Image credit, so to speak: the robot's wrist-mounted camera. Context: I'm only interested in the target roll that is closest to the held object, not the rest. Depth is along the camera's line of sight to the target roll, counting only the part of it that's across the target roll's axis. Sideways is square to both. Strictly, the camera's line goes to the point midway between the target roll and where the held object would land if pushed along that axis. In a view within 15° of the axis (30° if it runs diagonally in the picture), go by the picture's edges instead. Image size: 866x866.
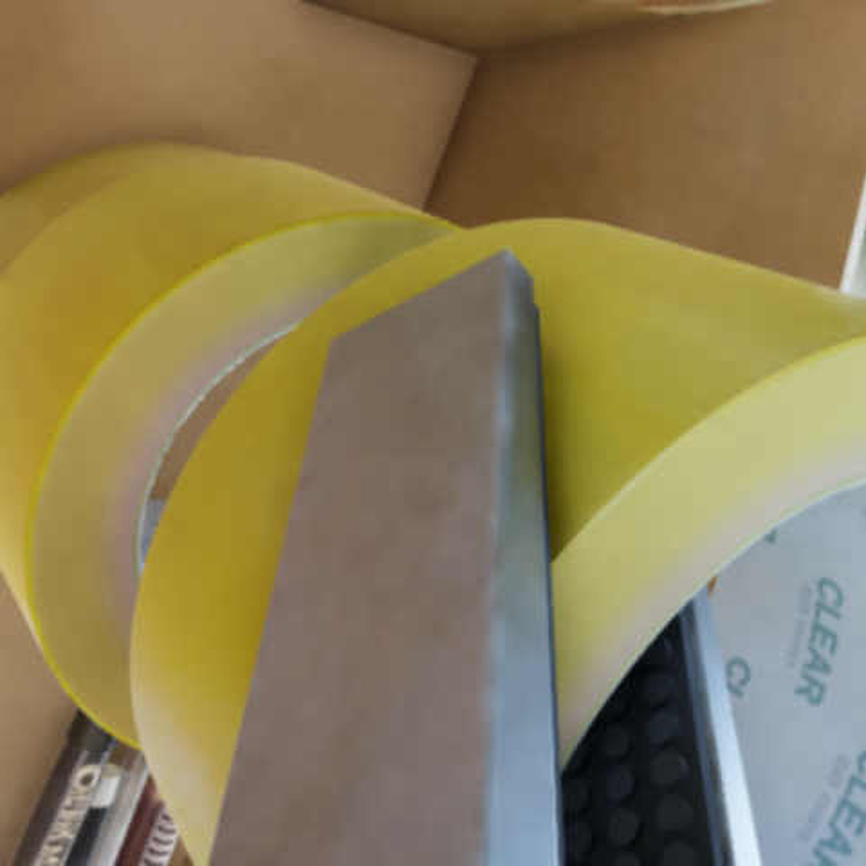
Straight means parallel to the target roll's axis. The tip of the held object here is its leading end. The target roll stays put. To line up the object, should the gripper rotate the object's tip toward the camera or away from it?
Rotate the tip 3° toward the camera.
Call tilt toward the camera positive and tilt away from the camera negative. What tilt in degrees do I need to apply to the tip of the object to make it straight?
+3°
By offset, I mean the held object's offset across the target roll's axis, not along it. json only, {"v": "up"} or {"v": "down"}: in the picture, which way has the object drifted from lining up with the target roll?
{"v": "up"}
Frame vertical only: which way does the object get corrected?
Toward the bottom
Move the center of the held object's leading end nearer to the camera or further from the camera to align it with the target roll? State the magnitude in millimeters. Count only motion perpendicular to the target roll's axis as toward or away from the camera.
Further, 6.1 mm
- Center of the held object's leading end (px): (513, 581)
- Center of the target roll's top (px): (360, 512)
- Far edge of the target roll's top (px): (510, 633)
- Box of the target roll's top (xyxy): [24, 211, 589, 772]
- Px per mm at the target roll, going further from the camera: 3.9
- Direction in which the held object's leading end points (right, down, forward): [-0.60, -0.33, 0.73]
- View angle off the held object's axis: 45°
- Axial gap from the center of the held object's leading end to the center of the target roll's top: 48.9 mm
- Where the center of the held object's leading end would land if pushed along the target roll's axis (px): (368, 465)
